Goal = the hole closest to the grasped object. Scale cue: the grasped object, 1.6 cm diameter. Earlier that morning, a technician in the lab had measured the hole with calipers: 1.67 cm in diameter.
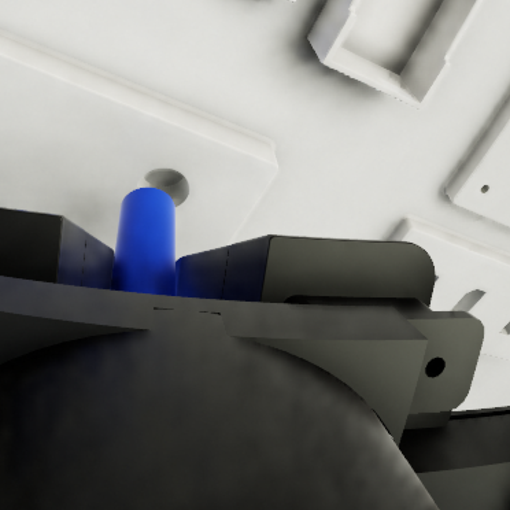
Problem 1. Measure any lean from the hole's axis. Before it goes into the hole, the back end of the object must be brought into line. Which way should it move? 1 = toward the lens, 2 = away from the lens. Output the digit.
2
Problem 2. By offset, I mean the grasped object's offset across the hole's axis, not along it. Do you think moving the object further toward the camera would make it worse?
Yes
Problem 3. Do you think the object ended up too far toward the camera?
Yes
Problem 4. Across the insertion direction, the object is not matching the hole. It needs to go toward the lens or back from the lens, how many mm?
Back from the lens, 8.6 mm.
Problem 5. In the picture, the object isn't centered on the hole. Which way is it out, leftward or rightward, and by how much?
Leftward, 4.7 mm
